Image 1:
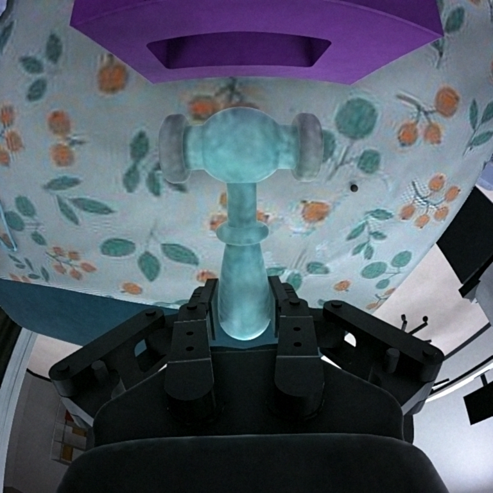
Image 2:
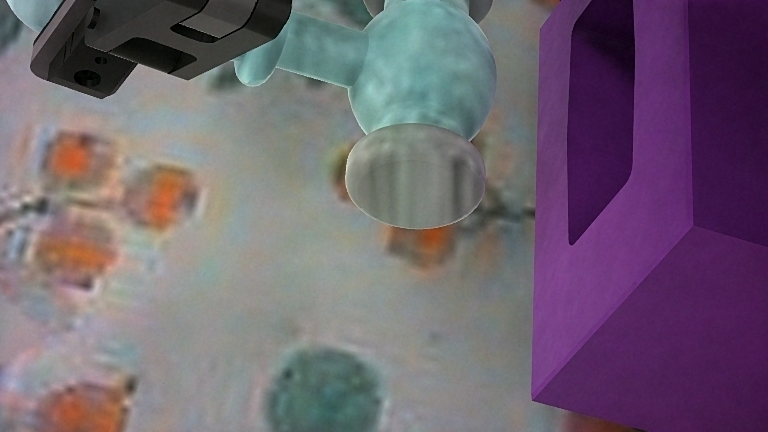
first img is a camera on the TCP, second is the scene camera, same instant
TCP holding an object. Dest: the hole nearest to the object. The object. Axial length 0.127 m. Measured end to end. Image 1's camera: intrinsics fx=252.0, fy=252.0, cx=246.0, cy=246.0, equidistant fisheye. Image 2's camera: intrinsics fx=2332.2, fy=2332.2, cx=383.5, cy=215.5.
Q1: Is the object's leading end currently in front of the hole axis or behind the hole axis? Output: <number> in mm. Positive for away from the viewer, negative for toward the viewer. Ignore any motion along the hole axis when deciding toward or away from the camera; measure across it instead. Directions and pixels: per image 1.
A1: +13.0

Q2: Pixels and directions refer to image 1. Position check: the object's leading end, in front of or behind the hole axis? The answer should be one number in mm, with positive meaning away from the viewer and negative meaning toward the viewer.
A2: +13.0

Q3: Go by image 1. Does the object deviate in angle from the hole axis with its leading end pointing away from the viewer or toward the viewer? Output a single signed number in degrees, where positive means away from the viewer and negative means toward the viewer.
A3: 0
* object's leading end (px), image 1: (240, 107)
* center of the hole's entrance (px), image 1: (238, 50)
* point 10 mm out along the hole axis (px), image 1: (239, 70)
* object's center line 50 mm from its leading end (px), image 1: (241, 209)
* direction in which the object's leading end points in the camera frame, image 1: [-0.01, -0.94, -0.34]
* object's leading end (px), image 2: (489, 100)
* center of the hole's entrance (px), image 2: (600, 97)
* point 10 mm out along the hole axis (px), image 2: (564, 86)
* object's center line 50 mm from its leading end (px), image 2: (305, 44)
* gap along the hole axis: 24.6 mm
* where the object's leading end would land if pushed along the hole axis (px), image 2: (577, 126)
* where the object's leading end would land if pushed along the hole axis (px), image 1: (239, 61)

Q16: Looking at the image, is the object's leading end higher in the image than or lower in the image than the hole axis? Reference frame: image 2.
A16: lower

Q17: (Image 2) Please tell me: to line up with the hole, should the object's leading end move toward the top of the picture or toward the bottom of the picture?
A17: up
